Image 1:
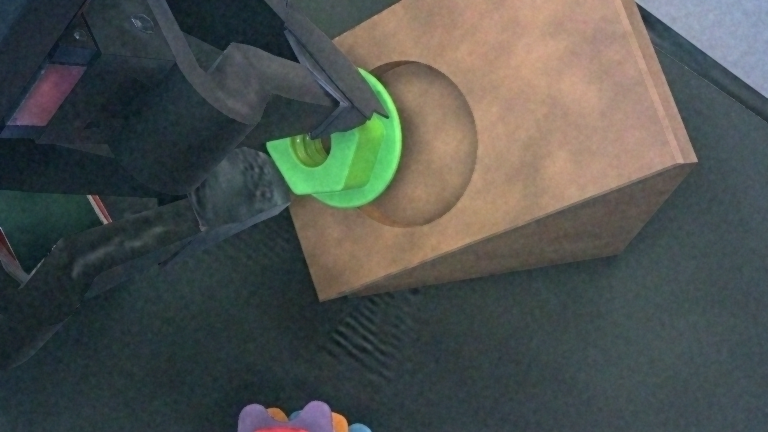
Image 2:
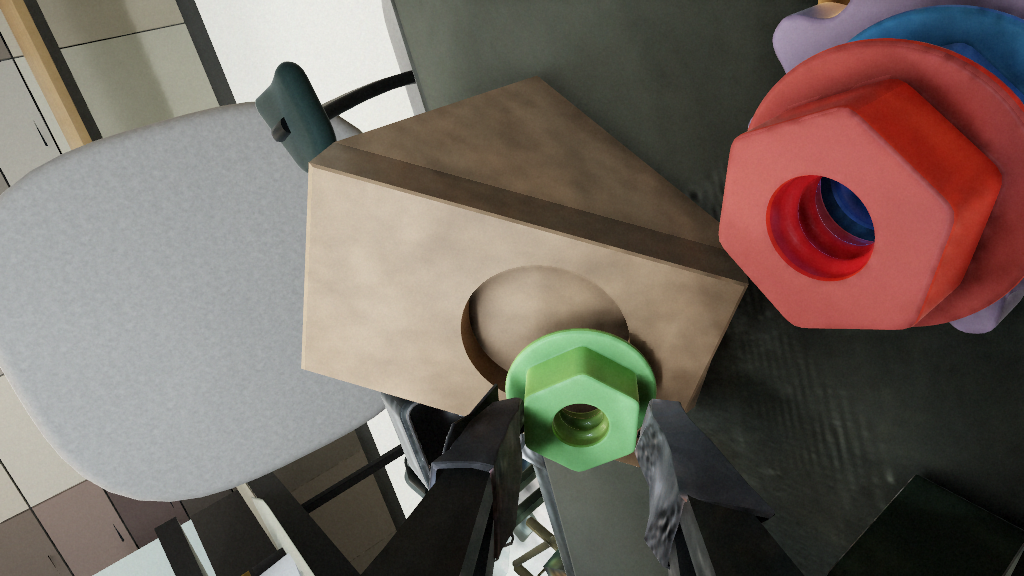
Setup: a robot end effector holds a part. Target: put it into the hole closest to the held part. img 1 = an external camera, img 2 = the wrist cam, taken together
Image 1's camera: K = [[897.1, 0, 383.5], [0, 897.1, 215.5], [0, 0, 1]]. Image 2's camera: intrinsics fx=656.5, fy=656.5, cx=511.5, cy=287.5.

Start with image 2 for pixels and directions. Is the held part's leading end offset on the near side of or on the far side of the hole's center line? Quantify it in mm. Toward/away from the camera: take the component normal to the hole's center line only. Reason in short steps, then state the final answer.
Image 2: leading end at [580, 388], hole at [543, 339]
Image 1: leading end at [343, 136], hole at [401, 144]
Let g be the gap along the axis, d the offset away from image 2's camera, and s the offset to the right in image 2
s ≈ 10.6 mm
In image 2 it looks 8.9 mm out along the axis: 0.6 g + 0.8 d - 0.05 s = 8.9
In image 1 it looks -2.2 mm across the axis (down is positive): -0.89 d + 0.45 s = -2.2
Solving: g = 5.3 mm, d = 7.8 mm
Final answer: far side, 7.8 mm

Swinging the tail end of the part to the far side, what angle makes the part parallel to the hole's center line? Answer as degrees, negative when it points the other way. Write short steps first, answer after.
If it were straight, the part would be seen about 40° from end-on
It's seen about 38° from end-on
Its tail end leans 40 - 38 = 2° to the near side, so its leading end points to the far side
Final answer: 2

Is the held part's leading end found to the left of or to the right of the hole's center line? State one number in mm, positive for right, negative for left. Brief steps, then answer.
Leading end at [580, 388], hole at [543, 339]
Gap along the axis ≈ 5.2 mm
Pushed straight in, it lands at [582, 374]
Its miss has a component of 44.9 px right
Scale that way ≈ 4.25 px/mm
Offset = 44.9 / 4.25 = 10.6 mm
Final answer: 10.6

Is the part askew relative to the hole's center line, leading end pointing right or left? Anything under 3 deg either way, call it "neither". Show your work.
Leading end at [580, 388]
10 mm back along its center line: [580, 417]
If it were straight, that would be at [575, 417]
The difference has a component of 4.6 px right
At about 4.6 px/mm, that's 4.6 / 4.6 = 1.0 mm
Its tail end leans asin(1.0 / 10) = 6° that way, so its leading end points left
Final answer: left
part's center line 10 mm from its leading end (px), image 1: [317, 139]
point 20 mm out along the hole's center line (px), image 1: [356, 145]
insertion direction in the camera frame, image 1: [0.51, -0.07, 0.86]
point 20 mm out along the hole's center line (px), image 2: [529, 395]
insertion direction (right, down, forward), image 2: [0.19, -0.52, 0.84]
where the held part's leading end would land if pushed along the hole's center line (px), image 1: [355, 136]

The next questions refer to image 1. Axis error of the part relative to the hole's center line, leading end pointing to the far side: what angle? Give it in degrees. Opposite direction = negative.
-4

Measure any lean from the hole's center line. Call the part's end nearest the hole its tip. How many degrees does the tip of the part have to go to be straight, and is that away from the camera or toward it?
4°, away from the camera
